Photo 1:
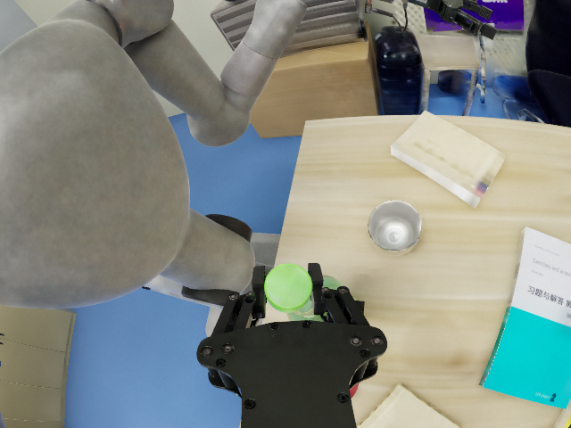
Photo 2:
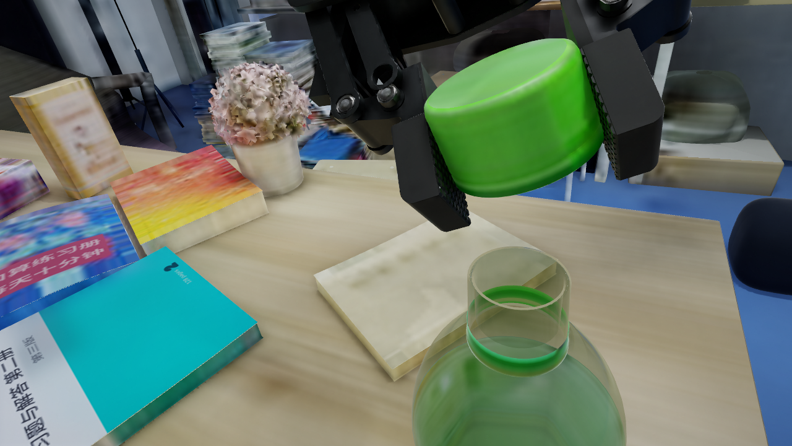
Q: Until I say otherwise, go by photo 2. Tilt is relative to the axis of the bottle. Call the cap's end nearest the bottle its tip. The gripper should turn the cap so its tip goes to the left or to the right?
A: So the tip goes to the left.
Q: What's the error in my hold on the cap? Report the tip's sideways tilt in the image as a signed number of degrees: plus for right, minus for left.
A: 20°
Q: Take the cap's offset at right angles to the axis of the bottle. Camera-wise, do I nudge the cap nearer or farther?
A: farther
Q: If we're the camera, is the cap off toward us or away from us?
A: toward us
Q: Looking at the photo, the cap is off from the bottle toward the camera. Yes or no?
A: Yes
